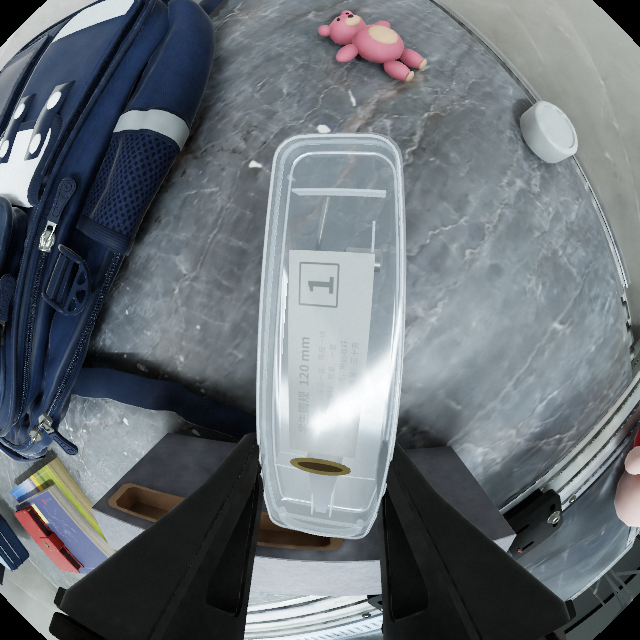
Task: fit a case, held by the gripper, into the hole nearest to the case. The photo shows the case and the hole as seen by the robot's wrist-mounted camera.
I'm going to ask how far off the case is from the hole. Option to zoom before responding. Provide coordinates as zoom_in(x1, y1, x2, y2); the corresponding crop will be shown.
zoom_in(220, 210, 590, 580)
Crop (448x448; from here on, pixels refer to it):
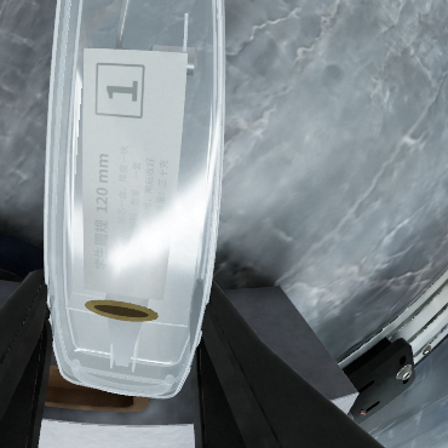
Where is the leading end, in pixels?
(120, 390)
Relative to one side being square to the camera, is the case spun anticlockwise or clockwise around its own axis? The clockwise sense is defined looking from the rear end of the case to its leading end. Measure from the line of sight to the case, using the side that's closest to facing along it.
Clockwise
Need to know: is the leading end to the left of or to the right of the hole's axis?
Right
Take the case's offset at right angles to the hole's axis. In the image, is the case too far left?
No
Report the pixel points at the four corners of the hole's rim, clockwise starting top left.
(33, 366), (134, 374), (135, 408), (22, 398)
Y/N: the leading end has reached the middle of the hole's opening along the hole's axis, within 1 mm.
Yes
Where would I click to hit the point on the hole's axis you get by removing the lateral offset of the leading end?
(80, 386)
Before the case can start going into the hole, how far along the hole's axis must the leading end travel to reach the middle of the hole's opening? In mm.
0 mm
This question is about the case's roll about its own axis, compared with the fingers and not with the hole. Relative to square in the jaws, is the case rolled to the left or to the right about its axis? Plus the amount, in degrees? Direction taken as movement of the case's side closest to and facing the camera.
10° left
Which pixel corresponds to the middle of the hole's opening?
(80, 387)
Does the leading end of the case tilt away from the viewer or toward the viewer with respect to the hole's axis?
Away
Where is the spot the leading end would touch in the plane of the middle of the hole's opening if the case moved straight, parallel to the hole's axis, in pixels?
(120, 391)
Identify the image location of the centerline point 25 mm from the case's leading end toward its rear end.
(123, 350)
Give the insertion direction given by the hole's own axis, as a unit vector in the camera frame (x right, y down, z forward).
[-0.04, 0.99, 0.11]
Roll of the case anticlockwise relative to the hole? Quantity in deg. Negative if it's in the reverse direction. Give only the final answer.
-10
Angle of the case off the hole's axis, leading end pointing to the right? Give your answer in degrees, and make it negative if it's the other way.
0
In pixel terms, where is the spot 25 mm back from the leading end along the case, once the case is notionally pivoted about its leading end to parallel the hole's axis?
(123, 342)
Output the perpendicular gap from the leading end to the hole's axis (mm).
14
